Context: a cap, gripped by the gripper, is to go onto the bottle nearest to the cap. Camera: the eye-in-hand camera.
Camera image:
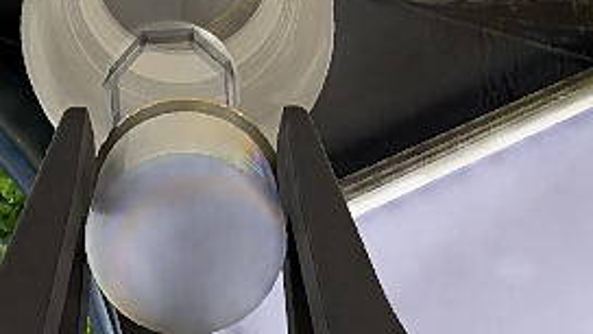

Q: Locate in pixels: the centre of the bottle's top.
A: (170, 109)
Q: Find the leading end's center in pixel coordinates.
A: (186, 190)
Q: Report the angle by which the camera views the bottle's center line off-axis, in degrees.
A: 16°
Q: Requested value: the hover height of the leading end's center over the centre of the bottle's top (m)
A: 0.0090 m
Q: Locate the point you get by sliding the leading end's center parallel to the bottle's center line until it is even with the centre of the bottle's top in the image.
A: (186, 171)
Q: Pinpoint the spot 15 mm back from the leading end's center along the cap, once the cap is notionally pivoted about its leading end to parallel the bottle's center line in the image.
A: (186, 229)
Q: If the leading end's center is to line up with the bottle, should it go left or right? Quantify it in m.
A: left, 0.0033 m
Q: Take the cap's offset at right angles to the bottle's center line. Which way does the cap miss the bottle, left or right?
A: right
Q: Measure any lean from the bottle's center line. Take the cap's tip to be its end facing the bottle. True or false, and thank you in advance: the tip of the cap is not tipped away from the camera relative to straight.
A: True
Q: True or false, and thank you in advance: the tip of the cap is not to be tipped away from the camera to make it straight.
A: False
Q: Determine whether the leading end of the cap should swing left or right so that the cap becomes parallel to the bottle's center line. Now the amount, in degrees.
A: 0°
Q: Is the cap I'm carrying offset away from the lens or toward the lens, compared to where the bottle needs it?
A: It's offset away from the lens.
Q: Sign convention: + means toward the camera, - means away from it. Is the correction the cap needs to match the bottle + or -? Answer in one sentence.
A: The correction is +.
